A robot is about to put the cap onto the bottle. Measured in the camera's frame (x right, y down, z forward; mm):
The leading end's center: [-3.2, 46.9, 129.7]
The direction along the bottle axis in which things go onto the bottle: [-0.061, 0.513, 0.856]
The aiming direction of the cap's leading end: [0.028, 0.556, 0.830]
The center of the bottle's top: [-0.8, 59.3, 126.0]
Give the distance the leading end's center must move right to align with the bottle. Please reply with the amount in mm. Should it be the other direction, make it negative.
2.6
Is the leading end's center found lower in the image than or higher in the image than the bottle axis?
Higher
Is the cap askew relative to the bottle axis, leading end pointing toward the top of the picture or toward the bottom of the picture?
Down
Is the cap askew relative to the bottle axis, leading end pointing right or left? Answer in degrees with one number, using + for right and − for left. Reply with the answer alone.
5
